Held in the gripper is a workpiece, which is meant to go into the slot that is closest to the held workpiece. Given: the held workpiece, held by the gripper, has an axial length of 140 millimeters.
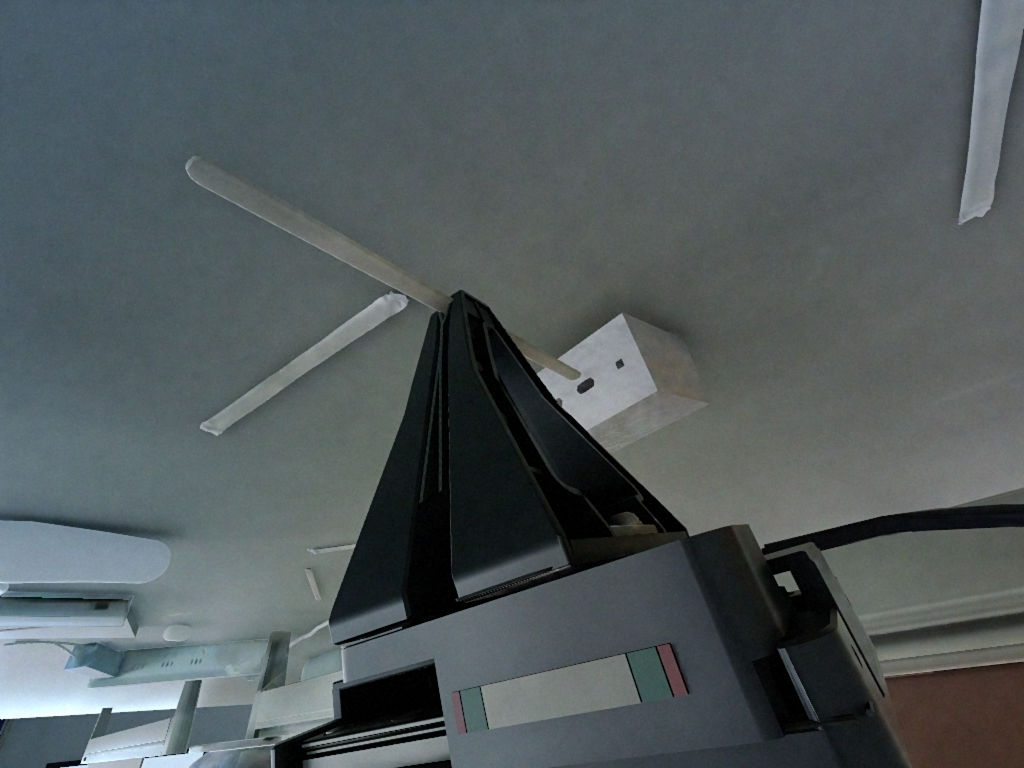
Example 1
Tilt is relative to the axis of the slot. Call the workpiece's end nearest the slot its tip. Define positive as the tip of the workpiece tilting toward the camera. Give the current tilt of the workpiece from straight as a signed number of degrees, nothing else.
-8
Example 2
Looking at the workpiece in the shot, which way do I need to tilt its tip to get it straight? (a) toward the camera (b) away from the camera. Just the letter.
a
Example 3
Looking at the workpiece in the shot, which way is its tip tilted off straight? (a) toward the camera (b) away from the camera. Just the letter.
b
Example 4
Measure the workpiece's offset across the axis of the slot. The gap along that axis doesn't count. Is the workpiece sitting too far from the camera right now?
Yes
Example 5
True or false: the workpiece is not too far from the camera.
False
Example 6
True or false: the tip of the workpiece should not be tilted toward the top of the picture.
False
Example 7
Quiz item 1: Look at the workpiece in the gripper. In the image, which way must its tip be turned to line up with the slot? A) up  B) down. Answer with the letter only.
A
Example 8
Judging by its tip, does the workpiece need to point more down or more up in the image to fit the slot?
up
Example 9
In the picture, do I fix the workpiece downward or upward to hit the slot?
Fix it downward in the picture.
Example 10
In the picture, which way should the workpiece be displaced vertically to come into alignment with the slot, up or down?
Down
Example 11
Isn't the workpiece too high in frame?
Yes
